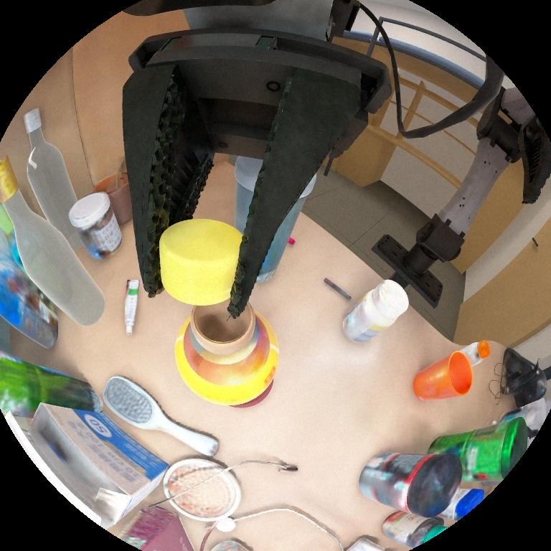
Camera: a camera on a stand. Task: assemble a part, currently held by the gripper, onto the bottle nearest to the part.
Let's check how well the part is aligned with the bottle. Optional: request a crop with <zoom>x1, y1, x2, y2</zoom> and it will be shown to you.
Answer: <zoom>120, 220, 290, 390</zoom>
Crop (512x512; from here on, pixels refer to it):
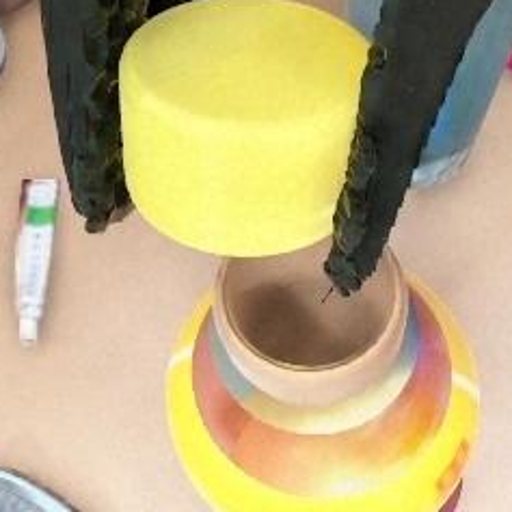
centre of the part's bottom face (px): (246, 166)
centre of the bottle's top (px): (308, 286)
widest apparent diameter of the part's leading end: 240 px
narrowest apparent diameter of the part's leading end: 161 px
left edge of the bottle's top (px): (215, 301)
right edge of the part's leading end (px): (363, 164)
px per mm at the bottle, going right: 7.5
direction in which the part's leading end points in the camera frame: [-0.24, 0.76, 0.60]
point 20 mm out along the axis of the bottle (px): (301, 206)
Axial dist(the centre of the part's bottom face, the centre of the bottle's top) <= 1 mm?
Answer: no
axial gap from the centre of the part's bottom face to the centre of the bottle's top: 11.5 mm
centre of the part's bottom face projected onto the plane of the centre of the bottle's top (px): (255, 214)
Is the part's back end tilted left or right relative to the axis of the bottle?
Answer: right
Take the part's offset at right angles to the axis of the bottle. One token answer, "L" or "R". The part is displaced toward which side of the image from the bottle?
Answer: L
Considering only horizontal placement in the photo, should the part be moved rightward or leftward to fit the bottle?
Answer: It should be moved rightward.
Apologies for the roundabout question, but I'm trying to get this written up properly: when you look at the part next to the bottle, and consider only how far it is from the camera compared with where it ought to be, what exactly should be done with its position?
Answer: Move it closer to the camera
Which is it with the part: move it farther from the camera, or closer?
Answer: Move it closer to the camera, 12.2 mm.
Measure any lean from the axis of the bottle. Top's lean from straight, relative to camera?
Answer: 14° away from the camera.
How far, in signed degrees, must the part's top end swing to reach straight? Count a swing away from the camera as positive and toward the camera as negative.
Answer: -14°
